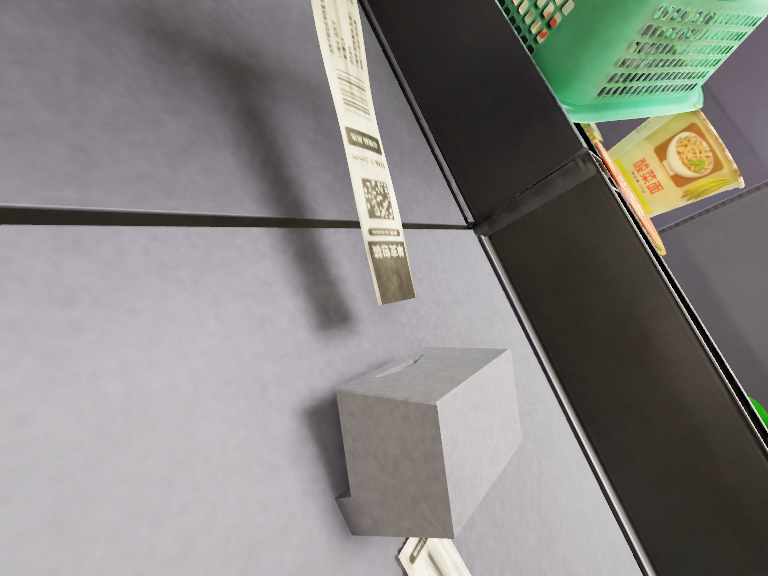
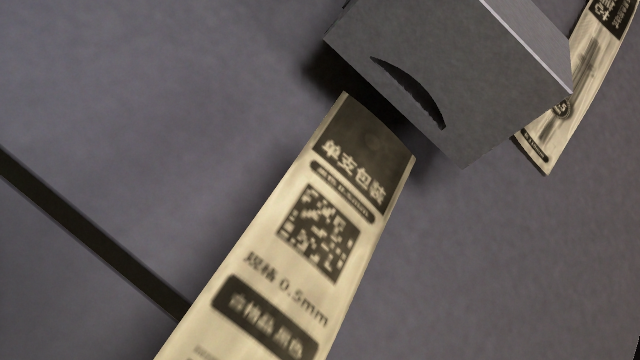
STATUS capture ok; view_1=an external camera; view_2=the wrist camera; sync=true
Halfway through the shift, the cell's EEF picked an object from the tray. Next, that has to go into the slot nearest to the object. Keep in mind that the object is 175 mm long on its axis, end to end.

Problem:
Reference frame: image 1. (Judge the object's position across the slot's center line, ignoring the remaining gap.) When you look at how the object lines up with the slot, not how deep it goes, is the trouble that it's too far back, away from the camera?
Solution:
Yes

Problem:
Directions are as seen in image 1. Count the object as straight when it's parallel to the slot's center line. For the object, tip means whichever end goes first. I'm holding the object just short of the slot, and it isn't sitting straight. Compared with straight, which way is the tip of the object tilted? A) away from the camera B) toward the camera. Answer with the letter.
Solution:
B

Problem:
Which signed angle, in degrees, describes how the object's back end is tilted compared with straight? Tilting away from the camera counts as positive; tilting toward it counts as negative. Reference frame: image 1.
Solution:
+5°

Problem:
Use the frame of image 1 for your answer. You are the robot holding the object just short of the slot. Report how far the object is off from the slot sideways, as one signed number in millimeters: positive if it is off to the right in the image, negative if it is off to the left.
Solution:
+1.3 mm

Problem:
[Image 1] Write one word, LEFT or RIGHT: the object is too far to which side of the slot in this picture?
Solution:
RIGHT

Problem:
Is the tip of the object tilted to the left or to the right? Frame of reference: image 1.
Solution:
The tip is tilted to the right.

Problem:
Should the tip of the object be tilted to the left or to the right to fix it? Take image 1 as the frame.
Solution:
The tip should be tilted to the left.
